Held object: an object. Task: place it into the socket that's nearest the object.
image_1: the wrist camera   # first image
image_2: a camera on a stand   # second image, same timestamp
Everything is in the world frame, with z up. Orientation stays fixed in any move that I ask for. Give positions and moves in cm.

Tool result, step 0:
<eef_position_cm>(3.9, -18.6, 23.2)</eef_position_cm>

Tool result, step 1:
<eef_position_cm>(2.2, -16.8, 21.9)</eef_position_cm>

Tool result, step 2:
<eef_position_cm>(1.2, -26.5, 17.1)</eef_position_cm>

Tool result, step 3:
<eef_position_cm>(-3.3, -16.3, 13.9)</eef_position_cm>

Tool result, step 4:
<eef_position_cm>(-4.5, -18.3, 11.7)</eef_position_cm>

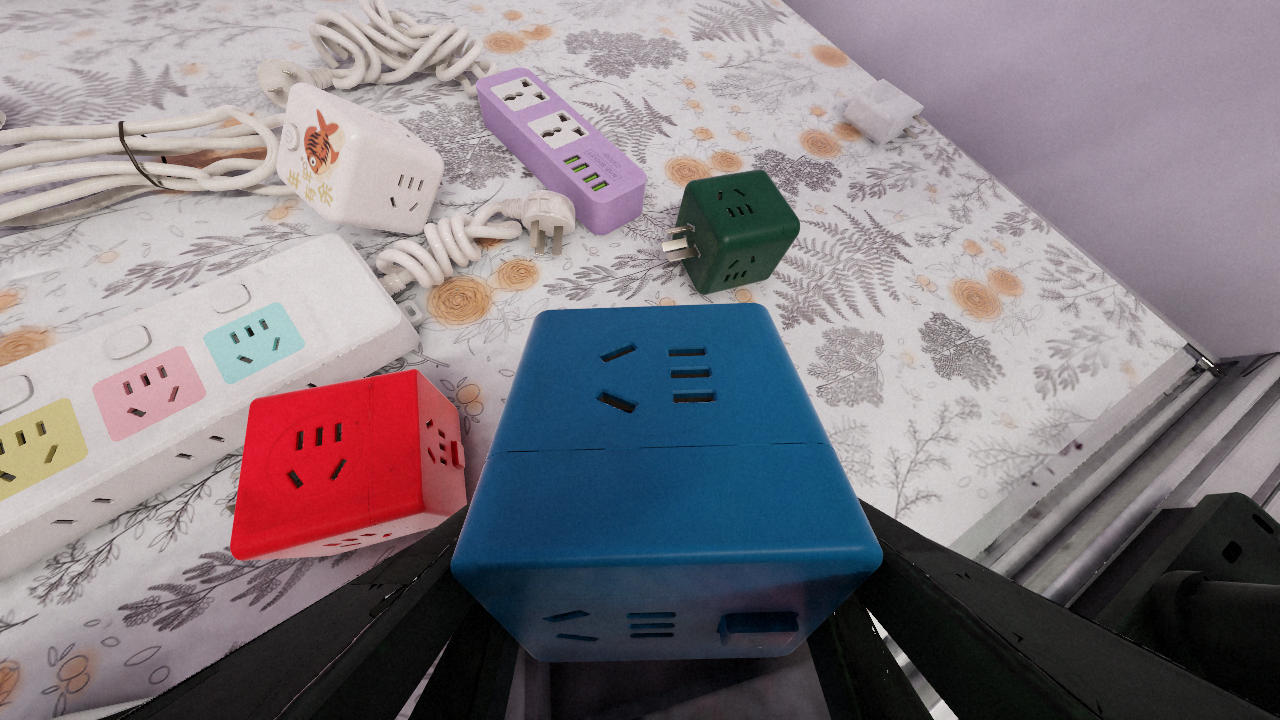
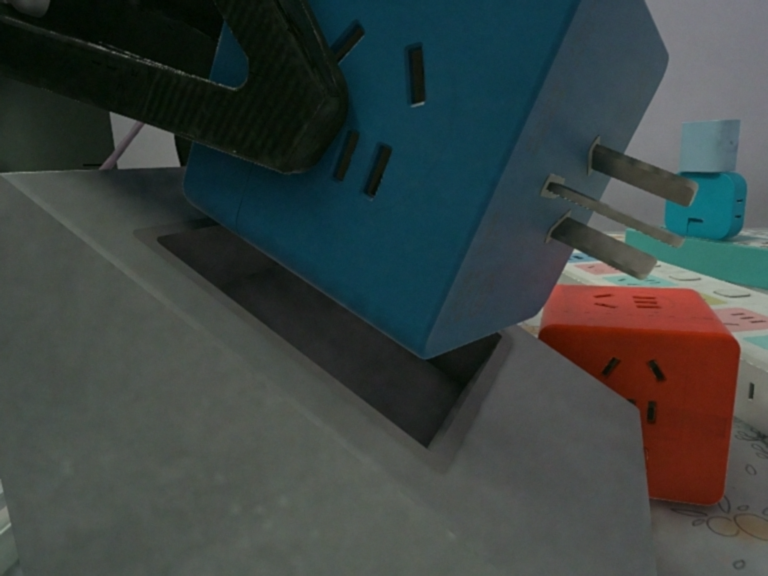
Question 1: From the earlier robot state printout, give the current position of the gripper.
(-4.5, -18.3, 11.7)
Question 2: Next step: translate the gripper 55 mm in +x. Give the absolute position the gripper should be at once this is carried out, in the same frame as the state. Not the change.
(1.0, -18.3, 11.7)
